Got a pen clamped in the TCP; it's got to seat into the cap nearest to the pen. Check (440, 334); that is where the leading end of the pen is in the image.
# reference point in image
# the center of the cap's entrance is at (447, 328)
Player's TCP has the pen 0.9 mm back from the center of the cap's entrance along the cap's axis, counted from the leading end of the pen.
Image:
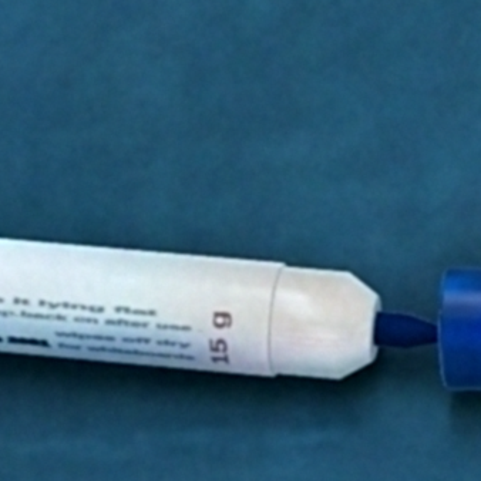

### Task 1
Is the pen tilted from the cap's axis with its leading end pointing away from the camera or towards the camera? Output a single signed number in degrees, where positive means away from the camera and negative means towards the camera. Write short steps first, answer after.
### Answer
Leading end at (440, 334)
50 mm back along its center line: (46, 299)
If it were straight, that would be at (47, 335)
The difference has a component of 2.8 px towards the camera
At about 2.19 px/mm, that's 2.8 / 2.19 = 1.3 mm
Its rear end leans asin(1.3 / 50) = 1° that way, so its leading end points away from the camera
Answer: 1
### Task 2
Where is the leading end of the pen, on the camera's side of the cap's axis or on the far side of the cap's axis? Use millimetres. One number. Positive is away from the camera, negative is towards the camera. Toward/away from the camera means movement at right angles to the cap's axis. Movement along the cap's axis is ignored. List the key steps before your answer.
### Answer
Leading end at (440, 334), cap at (447, 328)
Gap along the axis ≈ 0.9 mm
Pushed straight in, it lands at (447, 334)
Its miss has a component of 0.4 px towards the camera
Scale that way ≈ 1.17 px/mm
Offset = 0.4 / 1.17 = 0.3 mm
Answer: -0.3
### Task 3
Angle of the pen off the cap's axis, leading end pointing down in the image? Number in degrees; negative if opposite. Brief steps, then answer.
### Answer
Leading end at (440, 334)
50 mm back along its center line: (46, 299)
If it were straight, that would be at (47, 335)
The difference has a component of 36.7 px up in the image
At about 7.96 px/mm, that's 36.7 / 7.96 = 4.6 mm
Its rear end leans asin(4.6 / 50) = 5° that way, so its leading end points down in the image
Answer: 5
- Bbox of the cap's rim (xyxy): [439, 273, 455, 384]
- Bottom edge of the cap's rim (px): (447, 384)
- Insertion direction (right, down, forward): [0.98, -0.01, -0.18]
